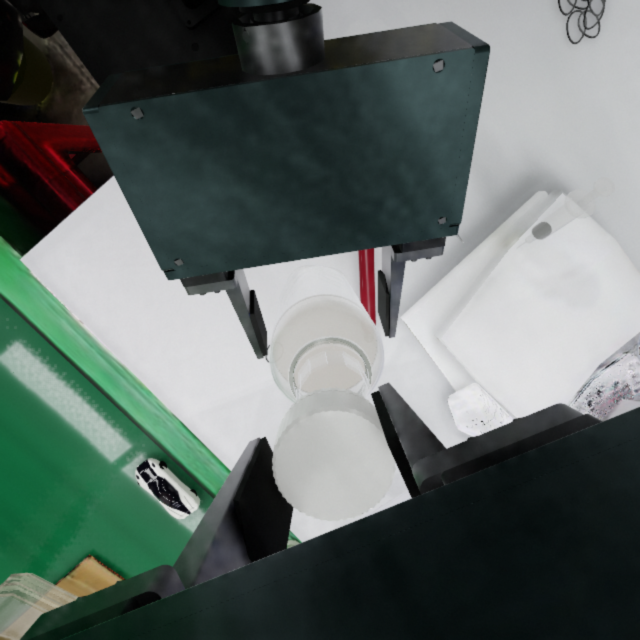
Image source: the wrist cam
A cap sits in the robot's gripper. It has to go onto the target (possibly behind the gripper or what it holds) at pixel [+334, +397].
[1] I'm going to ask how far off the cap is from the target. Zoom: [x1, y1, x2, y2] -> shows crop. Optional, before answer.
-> [210, 320, 430, 540]
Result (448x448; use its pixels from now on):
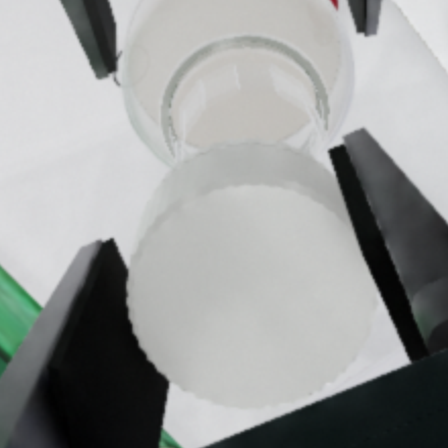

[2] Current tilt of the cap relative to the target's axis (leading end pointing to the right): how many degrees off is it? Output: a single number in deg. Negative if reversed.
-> 2

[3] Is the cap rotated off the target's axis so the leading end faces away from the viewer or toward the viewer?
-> Away

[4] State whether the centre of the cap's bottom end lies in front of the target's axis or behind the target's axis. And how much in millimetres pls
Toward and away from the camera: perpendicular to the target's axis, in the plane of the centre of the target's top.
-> 2 mm in front

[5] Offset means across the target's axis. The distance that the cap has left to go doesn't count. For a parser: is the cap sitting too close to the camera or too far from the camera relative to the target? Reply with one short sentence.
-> It is too close to the camera.
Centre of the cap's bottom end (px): [249, 243]
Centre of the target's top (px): [252, 158]
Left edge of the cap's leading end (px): [139, 259]
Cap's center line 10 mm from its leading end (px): [250, 271]
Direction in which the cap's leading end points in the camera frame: [0.00, -0.16, 0.99]
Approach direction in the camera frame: [-0.05, -0.27, 0.96]
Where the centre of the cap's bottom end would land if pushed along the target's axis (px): [236, 153]
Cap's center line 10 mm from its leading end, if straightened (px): [254, 278]
